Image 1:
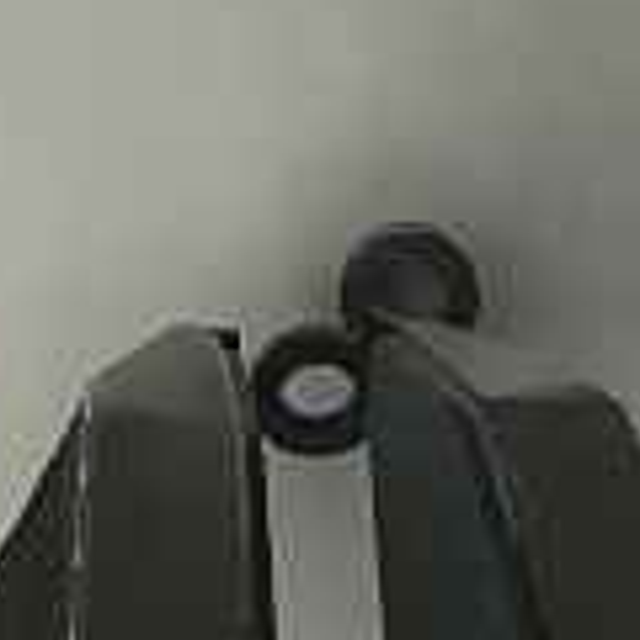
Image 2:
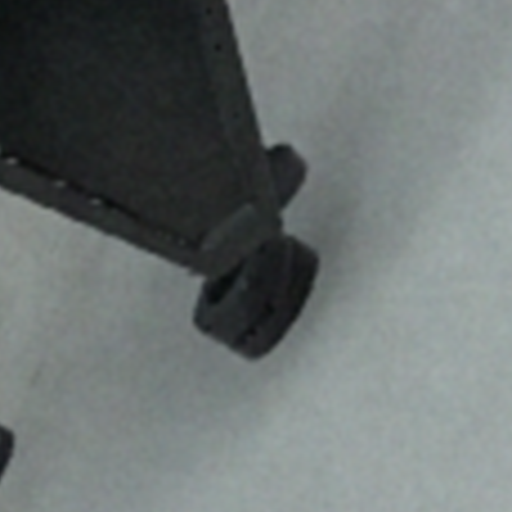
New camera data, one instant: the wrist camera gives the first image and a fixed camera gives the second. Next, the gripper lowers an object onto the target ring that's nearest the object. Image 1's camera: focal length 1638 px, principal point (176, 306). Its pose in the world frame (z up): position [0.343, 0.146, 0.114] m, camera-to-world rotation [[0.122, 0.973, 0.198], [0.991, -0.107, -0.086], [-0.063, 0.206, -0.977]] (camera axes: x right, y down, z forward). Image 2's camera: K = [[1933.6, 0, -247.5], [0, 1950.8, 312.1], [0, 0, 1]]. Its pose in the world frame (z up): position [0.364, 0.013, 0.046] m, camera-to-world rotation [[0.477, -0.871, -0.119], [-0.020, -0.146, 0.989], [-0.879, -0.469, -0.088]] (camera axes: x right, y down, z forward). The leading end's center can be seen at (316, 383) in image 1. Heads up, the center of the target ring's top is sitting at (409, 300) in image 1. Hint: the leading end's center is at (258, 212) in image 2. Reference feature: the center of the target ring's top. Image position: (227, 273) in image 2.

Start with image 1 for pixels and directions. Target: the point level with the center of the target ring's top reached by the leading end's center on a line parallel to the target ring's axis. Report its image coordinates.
(315, 375)
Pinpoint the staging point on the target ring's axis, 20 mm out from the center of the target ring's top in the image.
(437, 372)
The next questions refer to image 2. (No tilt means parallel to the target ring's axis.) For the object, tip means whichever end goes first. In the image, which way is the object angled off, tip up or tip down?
Tip down
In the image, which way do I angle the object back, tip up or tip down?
Tip up
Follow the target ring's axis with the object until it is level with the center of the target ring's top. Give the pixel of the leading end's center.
(287, 228)
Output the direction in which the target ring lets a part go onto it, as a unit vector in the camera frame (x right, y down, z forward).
[0.88, 0.47, 0.09]
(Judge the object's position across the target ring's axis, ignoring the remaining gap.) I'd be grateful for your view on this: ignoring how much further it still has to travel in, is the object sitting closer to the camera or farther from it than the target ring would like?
closer
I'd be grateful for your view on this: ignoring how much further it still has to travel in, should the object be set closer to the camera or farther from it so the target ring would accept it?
farther
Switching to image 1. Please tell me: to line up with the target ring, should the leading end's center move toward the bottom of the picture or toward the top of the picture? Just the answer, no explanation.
up
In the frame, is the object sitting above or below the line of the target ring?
Below
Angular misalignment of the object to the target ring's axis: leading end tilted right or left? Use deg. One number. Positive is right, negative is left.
-3.0
